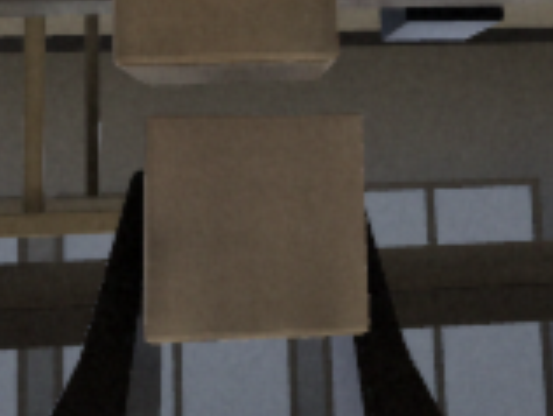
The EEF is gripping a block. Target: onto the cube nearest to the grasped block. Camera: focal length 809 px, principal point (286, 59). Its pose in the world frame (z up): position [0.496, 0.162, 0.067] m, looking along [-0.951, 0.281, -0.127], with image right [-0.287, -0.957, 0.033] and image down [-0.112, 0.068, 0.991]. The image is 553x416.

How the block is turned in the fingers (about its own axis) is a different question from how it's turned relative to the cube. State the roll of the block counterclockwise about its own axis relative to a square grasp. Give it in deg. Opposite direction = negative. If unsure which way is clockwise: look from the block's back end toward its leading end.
-5.6
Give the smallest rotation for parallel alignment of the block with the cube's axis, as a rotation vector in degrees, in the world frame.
[1, -1, 0]
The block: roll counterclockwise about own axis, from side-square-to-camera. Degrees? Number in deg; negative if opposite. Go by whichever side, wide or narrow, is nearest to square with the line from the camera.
-5.0
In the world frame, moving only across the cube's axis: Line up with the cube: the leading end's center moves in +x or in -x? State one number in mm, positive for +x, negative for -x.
5
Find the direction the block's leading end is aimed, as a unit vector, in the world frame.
[-0.01, -0.02, -1.00]
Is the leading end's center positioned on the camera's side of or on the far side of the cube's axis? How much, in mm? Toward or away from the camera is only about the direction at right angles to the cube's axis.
Hard to tell from this view: somewhere between 3 mm to the camera's side and 16 mm to the far side. A closer look or another angle would help.
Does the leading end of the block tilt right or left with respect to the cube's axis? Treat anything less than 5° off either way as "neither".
neither
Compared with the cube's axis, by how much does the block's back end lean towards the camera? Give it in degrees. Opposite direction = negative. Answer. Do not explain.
0.2
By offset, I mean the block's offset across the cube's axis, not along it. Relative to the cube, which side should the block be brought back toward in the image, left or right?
Left
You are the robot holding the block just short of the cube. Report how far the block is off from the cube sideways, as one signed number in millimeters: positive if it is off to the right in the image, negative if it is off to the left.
+2 mm
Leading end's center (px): (245, 120)
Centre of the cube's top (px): (229, 75)
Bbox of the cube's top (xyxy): [111, 59, 342, 87]
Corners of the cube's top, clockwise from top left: (111, 65), (342, 59), (320, 82), (140, 87)
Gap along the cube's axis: 6 mm
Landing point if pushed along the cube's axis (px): (244, 77)
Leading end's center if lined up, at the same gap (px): (230, 118)
